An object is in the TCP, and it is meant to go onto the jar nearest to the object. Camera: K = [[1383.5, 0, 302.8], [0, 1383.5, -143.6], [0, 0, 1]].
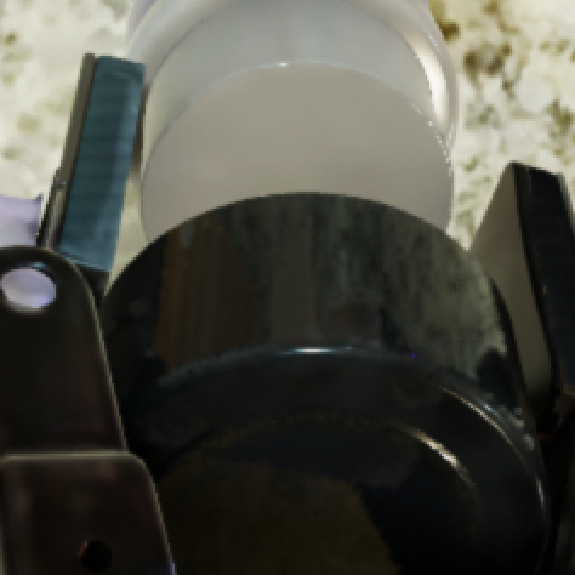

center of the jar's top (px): [298, 202]
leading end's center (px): [302, 367]
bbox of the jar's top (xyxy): [139, 61, 453, 333]
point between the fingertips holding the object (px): [304, 163]
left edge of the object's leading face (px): [89, 386]
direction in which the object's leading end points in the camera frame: [-0.03, -0.39, 0.92]
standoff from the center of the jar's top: 27.1 mm
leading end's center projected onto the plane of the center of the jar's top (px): [286, 216]
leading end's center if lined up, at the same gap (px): [316, 351]
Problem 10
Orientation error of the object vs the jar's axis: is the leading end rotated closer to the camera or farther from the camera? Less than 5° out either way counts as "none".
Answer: none
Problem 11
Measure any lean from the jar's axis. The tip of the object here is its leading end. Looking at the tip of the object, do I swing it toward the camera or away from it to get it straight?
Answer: Away
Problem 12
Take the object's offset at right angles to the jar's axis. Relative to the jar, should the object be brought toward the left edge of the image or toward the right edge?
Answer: It should be brought toward the right edge.
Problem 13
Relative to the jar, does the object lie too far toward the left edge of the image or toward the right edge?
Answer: It lies too far toward the left edge.
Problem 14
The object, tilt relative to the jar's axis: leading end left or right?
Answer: right
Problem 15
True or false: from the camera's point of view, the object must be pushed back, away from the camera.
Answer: False
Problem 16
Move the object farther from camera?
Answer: No
